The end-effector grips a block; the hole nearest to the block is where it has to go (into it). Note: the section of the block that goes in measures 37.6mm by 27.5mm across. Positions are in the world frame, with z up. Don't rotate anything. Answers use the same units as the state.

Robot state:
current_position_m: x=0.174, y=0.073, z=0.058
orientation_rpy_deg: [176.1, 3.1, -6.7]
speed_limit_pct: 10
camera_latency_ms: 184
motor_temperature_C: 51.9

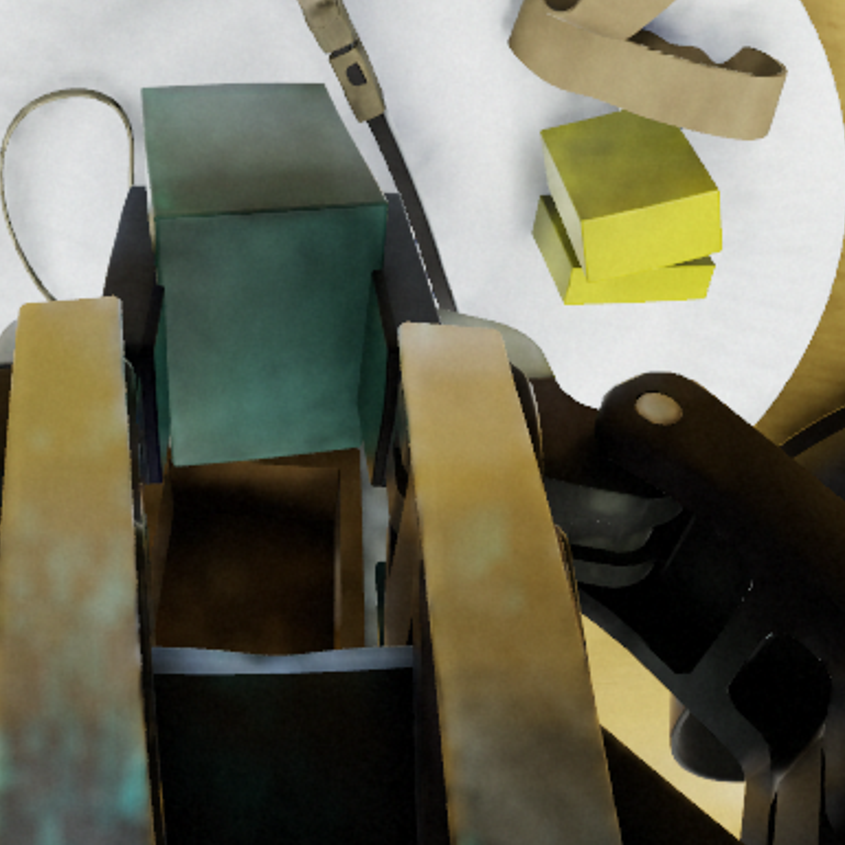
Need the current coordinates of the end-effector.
x=0.174, y=0.073, z=0.058

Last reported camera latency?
184 ms

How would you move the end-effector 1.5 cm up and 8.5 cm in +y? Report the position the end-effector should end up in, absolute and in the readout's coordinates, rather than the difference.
x=0.174, y=0.158, z=0.073
